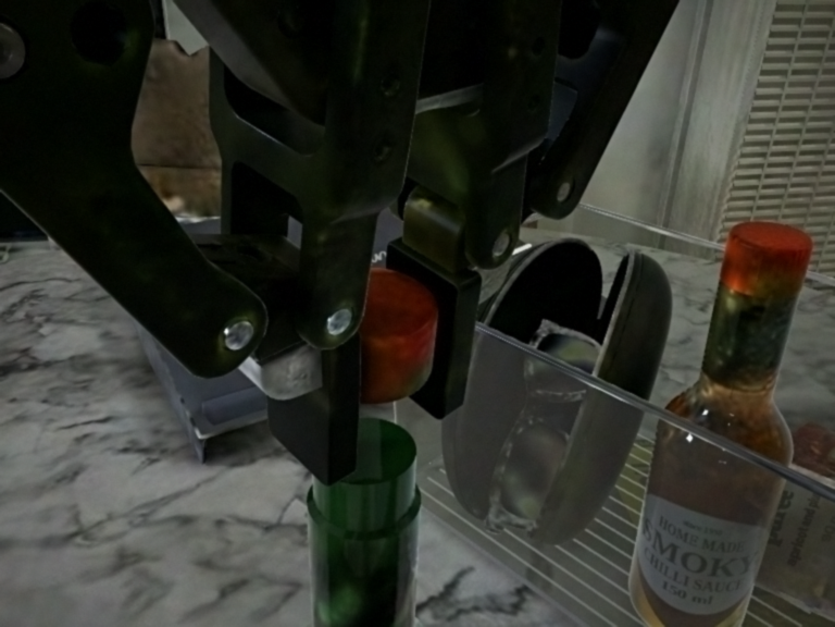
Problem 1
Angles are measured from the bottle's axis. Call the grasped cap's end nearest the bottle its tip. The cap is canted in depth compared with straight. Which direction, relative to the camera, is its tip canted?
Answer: Away from the camera
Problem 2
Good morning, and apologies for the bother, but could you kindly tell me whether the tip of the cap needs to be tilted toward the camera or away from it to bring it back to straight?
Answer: Toward
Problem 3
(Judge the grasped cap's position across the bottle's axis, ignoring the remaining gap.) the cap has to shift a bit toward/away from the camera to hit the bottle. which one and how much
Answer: toward, 3.1 mm
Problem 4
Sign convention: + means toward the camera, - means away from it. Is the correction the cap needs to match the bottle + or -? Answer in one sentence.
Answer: The correction is +.
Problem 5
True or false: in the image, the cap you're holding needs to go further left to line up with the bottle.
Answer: True
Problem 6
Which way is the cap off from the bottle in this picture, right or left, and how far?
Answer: Right, 1.3 mm
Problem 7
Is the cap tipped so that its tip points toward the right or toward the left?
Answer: Its tip points toward the left.
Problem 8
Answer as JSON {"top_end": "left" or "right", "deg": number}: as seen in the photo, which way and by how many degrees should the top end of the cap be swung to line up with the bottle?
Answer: {"top_end": "left", "deg": 2}
